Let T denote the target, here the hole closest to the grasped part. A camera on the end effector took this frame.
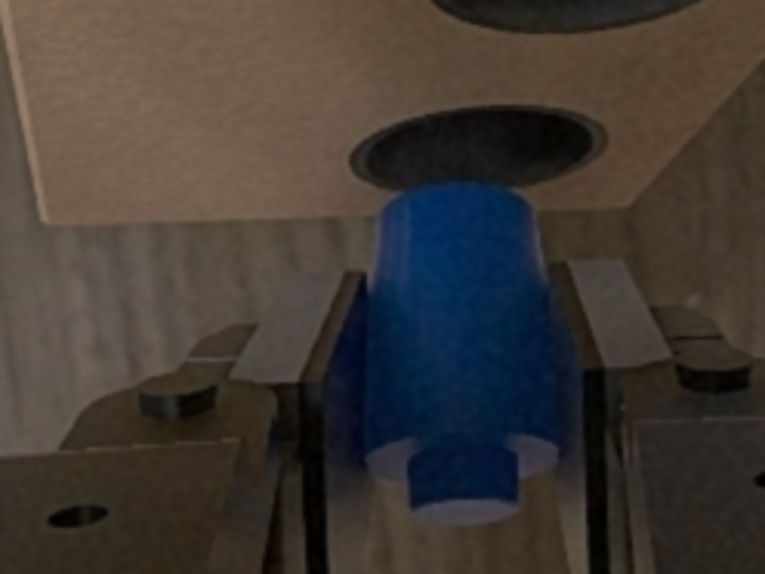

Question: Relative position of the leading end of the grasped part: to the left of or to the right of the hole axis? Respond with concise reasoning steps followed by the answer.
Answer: Leading end at (457, 215), hole at (479, 153)
Gap along the axis ≈ 2.7 mm
Pushed straight in, it lands at (454, 189)
Its miss has a component of 28.3 px left
Scale that way ≈ 10.57 px/mm
Offset = 28.3 / 10.57 = 2.7 mm
Answer: Left
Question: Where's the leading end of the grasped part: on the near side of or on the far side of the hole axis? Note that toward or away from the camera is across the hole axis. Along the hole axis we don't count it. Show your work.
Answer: Leading end at (457, 215), hole at (479, 153)
Gap along the axis ≈ 2.7 mm
Pushed straight in, it lands at (454, 189)
Its miss has a component of 33.1 px to the far side
Scale that way ≈ 3.43 px/mm
Offset = 33.1 / 3.43 = 9.7 mm
Answer: Far side
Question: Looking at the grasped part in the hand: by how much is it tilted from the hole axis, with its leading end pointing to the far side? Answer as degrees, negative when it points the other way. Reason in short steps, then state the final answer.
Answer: If it were straight, the grasped part would be seen about 73° from end-on
It's seen about 66° from end-on
Its tail end leans 73 - 66 = 7° to the near side, so its leading end points to the far side
Answer: 7
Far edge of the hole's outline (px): (482, 189)
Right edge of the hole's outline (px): (594, 142)
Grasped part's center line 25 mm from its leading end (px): (463, 475)
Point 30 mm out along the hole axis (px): (512, 490)
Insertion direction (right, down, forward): [-0.11, -0.91, 0.40]
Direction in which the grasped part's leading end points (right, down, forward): [-0.06, -0.85, 0.52]
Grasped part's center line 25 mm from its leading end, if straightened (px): (480, 481)
